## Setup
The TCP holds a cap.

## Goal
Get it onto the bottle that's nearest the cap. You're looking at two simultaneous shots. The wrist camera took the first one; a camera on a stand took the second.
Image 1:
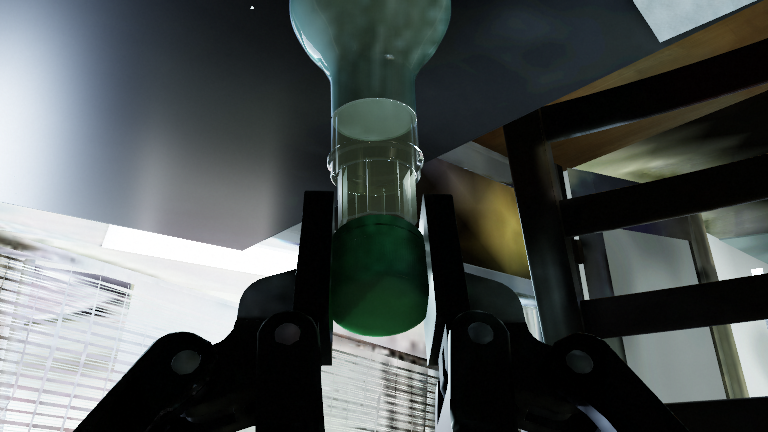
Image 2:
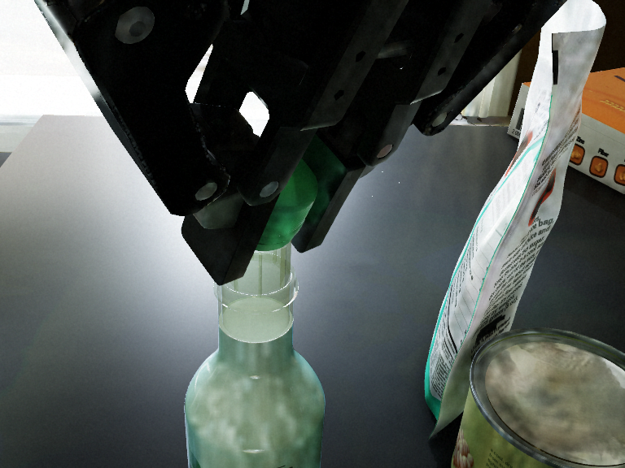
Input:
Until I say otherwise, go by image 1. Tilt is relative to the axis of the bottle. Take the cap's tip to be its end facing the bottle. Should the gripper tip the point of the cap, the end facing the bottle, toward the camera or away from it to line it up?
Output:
Toward the camera

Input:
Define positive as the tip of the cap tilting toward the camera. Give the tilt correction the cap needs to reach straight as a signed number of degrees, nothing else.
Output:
26
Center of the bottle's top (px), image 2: (256, 235)
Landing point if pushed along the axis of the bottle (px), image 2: (255, 234)
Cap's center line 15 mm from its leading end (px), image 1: (379, 295)

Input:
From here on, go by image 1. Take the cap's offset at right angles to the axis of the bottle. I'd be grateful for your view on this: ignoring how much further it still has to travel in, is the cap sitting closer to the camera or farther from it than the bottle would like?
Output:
farther

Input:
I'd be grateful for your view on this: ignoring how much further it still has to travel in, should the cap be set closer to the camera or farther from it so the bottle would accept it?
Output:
closer
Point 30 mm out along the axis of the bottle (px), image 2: (256, 140)
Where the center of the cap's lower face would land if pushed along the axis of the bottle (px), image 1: (376, 226)
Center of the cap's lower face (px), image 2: (255, 215)
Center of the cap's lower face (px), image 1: (377, 250)
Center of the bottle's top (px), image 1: (377, 225)
